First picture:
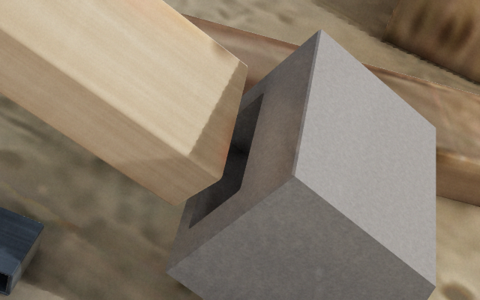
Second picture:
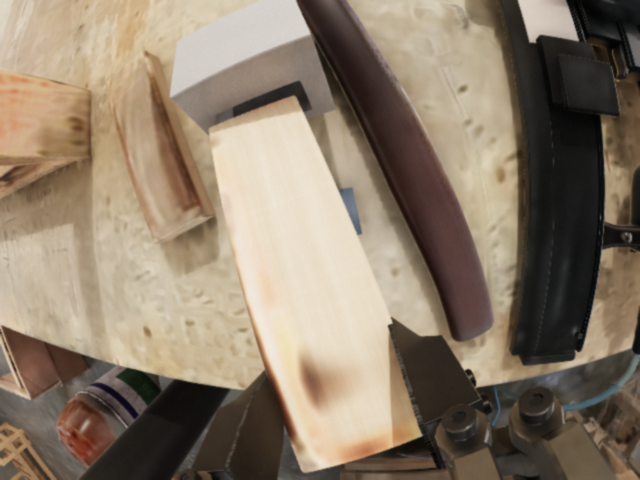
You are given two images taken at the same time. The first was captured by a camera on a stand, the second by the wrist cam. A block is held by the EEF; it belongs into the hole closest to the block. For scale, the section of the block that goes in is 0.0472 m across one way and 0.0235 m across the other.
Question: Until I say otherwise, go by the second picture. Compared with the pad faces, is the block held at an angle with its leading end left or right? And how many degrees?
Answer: right, 1°
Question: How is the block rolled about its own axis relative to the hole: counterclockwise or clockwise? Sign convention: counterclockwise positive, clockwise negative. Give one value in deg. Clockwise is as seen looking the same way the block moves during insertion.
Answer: -8
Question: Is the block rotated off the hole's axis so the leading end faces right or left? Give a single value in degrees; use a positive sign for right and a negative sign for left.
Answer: -5
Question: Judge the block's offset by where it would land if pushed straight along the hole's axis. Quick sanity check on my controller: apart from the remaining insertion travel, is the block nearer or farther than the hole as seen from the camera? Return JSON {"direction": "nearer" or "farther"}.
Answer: {"direction": "farther"}
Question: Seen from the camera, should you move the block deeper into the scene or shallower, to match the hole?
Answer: Shallower
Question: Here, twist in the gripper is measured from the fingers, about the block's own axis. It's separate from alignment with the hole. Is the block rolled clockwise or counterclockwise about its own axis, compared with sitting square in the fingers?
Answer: clockwise
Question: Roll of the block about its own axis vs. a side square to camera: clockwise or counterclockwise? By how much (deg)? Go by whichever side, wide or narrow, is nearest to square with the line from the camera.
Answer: counterclockwise, 5°
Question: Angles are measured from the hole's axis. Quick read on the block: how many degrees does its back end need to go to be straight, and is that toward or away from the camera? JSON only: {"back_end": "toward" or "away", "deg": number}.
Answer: {"back_end": "away", "deg": 4}
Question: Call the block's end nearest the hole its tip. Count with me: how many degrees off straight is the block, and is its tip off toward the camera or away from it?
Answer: 4 degrees, away from the camera.
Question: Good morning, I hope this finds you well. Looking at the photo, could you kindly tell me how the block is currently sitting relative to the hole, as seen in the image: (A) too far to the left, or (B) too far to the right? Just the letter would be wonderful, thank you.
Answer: A
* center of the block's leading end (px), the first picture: (213, 135)
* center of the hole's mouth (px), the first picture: (227, 158)
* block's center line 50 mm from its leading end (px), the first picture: (84, 43)
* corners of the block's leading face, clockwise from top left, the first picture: (204, 98), (250, 66), (223, 180), (173, 208)
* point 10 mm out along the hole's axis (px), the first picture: (203, 139)
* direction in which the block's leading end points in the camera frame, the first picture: [0.74, 0.53, 0.42]
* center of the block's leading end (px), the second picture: (257, 124)
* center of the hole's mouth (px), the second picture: (264, 111)
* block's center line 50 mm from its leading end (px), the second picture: (281, 201)
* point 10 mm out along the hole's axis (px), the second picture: (267, 124)
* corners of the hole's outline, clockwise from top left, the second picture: (214, 115), (300, 80), (312, 109), (235, 139)
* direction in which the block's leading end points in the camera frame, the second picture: [-0.32, -0.88, 0.36]
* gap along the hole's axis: 7 mm
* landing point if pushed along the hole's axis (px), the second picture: (255, 115)
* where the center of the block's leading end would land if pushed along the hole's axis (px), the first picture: (229, 148)
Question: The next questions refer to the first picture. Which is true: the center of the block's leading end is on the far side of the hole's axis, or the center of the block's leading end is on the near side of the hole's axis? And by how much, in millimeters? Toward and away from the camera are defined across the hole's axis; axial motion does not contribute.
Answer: far side, 5 mm
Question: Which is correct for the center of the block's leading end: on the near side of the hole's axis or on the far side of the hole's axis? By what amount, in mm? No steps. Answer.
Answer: far side, 5 mm
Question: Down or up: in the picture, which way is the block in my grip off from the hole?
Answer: up
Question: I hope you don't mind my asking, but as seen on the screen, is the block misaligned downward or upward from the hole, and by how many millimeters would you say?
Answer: Upward, 3 mm
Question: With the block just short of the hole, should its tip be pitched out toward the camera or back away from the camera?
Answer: Out toward the camera
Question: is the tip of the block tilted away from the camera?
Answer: yes
